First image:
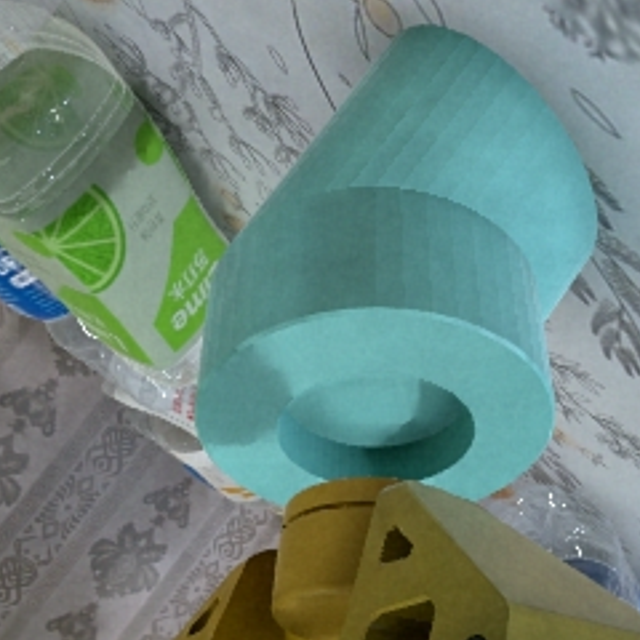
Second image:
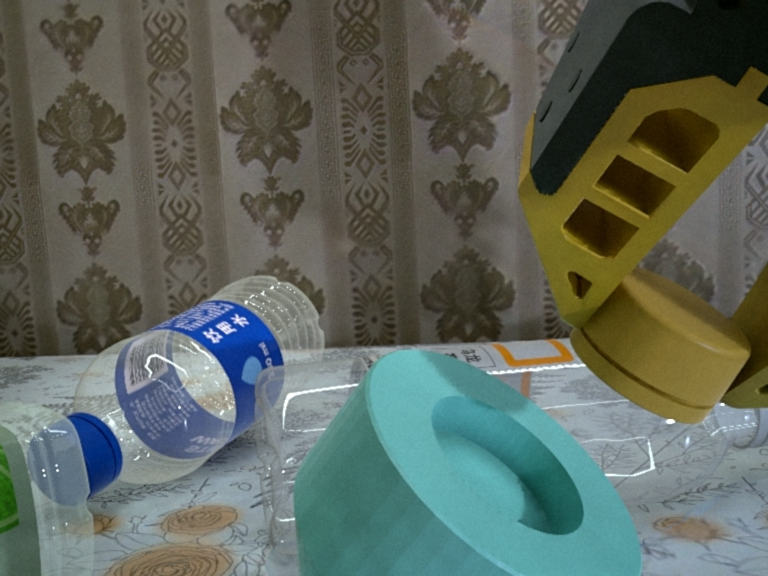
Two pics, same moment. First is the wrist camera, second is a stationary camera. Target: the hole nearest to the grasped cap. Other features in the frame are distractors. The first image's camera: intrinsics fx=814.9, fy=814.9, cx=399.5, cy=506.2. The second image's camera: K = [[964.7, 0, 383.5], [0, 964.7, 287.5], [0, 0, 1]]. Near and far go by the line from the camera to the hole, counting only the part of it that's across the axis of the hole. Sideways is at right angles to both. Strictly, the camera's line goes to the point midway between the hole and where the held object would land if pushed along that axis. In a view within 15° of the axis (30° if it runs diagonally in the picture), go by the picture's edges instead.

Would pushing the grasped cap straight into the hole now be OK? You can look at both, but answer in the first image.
Not yet. Swing the grasped cap's tail end 5° to the right and 4° nearer to the camera, pivoting on its leading end. Move the grasped cap 15 mm further from the camera. Then guide it straight in.

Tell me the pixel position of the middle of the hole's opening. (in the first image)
x=376, y=436

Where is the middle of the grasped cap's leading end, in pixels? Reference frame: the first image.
x=384, y=522

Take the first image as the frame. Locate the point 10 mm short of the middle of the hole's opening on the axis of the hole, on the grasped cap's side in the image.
x=377, y=483

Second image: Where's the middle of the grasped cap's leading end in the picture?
x=636, y=374

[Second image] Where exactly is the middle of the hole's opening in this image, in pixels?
x=508, y=461

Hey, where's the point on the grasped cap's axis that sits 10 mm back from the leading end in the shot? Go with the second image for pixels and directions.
x=664, y=332

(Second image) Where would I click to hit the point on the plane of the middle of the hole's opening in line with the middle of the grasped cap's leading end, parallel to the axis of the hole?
x=555, y=466

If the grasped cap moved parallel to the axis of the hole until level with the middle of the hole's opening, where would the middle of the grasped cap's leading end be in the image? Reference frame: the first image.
x=381, y=384

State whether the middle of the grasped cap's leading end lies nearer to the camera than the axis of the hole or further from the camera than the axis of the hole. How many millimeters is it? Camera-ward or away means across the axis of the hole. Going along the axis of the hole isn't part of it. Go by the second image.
further, 13 mm
